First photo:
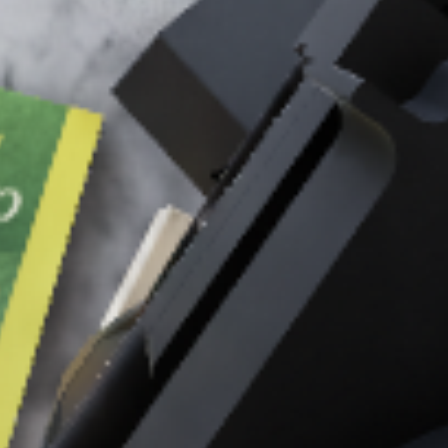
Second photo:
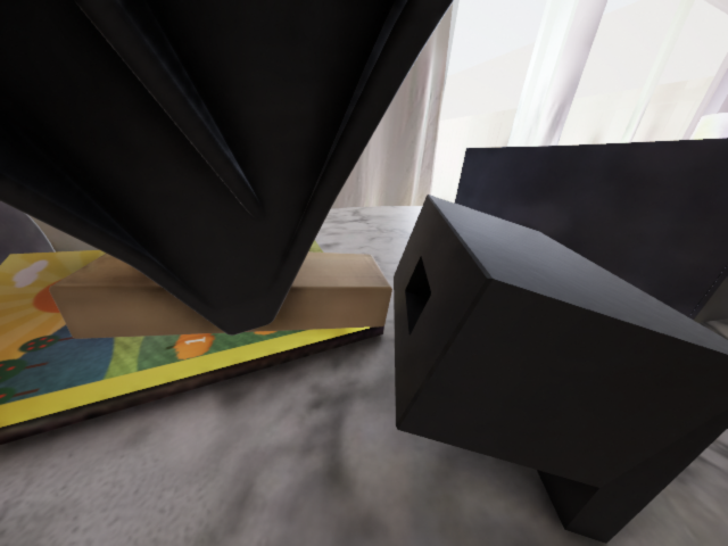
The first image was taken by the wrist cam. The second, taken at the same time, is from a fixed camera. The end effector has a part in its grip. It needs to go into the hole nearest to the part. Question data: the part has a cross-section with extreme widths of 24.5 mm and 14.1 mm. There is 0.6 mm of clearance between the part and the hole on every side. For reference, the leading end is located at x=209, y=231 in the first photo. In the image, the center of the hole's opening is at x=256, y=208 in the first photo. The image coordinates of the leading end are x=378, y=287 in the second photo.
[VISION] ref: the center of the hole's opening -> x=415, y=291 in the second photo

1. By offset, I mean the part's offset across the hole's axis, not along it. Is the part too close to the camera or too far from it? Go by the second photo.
Too far
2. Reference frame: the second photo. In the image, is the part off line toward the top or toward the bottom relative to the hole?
Toward the bottom
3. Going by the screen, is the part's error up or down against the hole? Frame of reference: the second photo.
The error is down on the screen.
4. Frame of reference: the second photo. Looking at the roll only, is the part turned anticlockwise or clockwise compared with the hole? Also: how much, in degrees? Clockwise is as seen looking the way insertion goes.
2.4° anticlockwise
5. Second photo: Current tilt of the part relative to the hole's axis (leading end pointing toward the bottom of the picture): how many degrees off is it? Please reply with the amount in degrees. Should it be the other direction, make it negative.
-16.2
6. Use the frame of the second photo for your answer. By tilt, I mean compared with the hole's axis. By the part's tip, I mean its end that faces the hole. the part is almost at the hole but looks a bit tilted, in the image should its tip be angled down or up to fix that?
its tip should be angled down.
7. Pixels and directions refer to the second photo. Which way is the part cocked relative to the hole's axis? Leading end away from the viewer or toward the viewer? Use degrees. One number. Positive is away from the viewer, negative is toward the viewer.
12.5
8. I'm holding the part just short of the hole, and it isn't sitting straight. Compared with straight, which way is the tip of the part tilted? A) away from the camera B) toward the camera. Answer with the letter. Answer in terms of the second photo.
A
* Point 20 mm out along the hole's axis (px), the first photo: x=203, y=268
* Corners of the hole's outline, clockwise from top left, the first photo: x=209, y=174, x=233, y=162, x=307, y=244, x=278, y=250
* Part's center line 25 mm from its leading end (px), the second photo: x=301, y=287
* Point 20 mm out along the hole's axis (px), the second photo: x=355, y=272
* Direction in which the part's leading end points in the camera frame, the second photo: [0.97, 0.02, 0.26]
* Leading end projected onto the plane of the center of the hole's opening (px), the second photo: x=409, y=297
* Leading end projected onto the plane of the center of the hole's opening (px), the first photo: x=237, y=199
